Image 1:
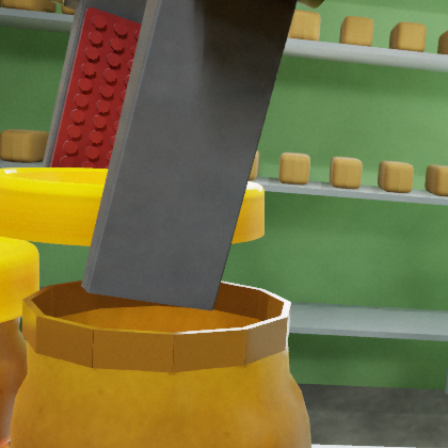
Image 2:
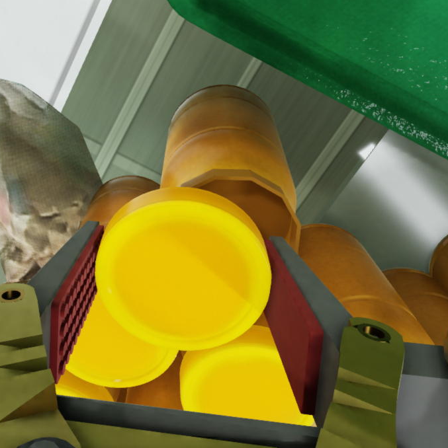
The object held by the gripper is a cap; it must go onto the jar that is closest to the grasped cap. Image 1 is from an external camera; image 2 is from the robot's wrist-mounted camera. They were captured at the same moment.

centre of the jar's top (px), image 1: (164, 300)
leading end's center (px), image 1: (128, 227)
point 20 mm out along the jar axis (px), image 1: (169, 203)
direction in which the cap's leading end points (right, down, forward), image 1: [-0.07, 0.99, 0.14]
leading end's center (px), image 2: (181, 262)
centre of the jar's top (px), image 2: (229, 238)
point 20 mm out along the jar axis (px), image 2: (236, 271)
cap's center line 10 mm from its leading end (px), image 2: (181, 281)
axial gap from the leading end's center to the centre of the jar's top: 13 mm
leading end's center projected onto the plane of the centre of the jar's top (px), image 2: (181, 242)
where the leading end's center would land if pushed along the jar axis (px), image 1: (126, 283)

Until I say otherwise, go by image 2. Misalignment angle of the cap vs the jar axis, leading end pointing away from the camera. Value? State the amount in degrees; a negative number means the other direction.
-1

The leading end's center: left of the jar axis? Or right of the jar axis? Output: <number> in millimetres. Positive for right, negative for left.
-18

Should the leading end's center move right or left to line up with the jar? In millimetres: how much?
right, 18 mm

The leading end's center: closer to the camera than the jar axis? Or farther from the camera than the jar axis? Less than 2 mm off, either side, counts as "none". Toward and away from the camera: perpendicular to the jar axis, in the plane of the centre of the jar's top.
none
